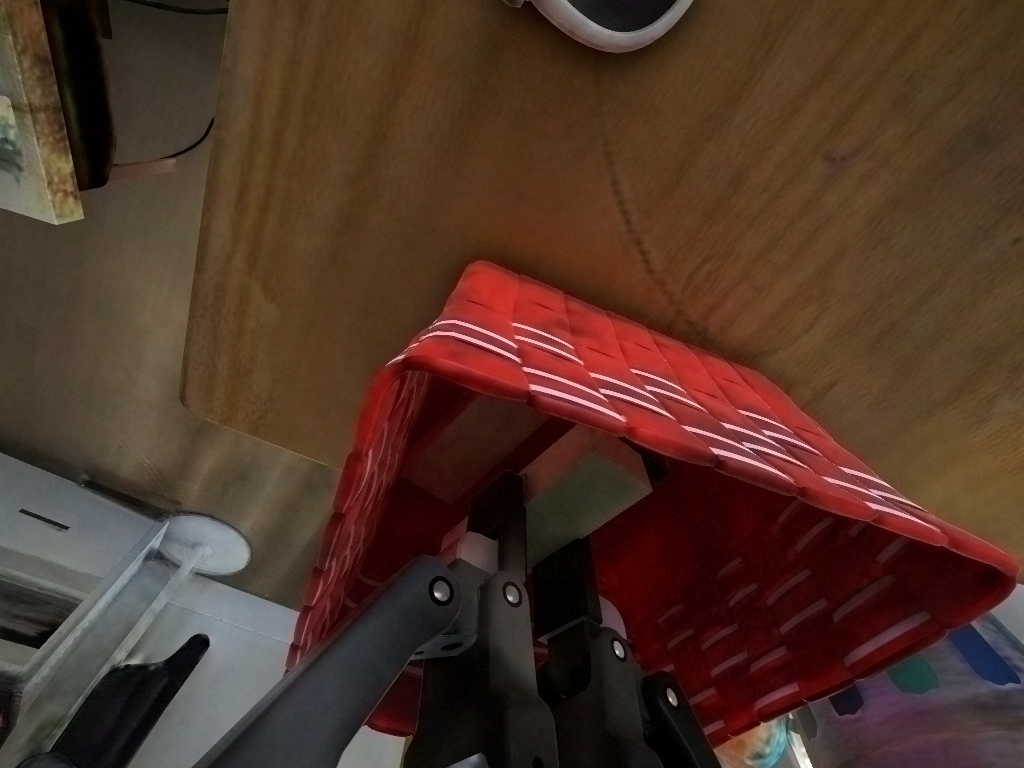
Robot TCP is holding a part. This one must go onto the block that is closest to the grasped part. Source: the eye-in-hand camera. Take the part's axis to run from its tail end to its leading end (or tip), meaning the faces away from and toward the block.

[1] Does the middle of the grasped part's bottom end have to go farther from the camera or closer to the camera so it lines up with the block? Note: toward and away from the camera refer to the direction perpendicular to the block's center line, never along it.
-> closer
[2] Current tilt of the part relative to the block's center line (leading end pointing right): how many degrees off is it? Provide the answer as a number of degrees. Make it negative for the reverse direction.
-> 0
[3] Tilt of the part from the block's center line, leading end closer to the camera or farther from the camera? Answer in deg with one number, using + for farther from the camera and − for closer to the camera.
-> -1
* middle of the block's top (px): (482, 437)
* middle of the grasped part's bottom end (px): (533, 498)
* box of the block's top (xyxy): [398, 349, 579, 505]
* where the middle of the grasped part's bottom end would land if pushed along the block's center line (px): (532, 462)
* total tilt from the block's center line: 1°
